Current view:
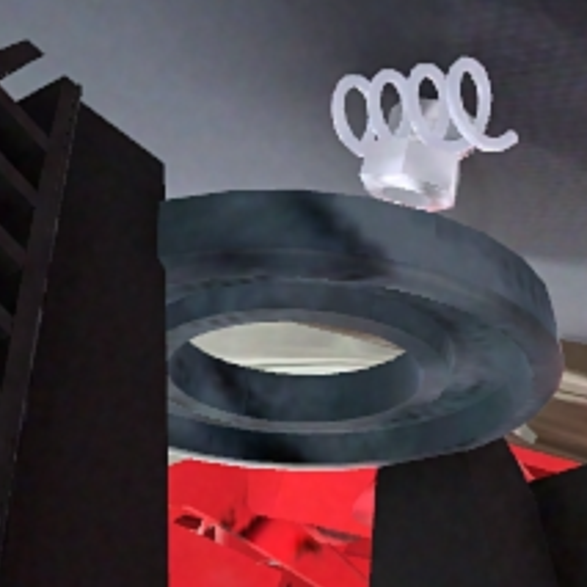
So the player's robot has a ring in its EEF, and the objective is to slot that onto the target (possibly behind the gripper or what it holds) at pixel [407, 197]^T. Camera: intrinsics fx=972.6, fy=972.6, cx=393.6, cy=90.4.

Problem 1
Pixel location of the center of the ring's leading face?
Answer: (299, 325)

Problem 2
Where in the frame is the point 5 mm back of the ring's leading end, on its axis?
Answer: (296, 377)

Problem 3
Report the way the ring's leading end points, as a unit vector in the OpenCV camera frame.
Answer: [0.01, -0.78, 0.62]

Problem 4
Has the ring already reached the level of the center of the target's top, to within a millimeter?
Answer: No

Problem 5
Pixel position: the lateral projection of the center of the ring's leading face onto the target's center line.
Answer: (374, 344)

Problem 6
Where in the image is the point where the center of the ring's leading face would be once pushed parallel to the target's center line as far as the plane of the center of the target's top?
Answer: (337, 179)

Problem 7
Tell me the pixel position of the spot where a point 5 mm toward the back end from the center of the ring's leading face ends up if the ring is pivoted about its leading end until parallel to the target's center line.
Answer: (285, 379)

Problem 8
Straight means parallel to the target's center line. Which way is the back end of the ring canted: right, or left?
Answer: It's canted right.

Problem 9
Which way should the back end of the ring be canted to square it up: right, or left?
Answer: It should be canted left.

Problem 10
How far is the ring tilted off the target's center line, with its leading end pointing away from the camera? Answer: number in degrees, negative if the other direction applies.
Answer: +17

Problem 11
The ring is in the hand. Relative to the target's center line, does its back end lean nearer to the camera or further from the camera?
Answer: Nearer

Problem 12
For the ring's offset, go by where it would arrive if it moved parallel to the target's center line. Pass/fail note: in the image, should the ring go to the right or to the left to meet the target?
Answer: To the right

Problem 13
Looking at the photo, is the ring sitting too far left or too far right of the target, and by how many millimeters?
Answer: Too far left, 7.2 mm

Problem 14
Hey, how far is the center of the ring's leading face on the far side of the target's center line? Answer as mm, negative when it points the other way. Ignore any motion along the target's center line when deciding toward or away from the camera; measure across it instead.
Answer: -0.4
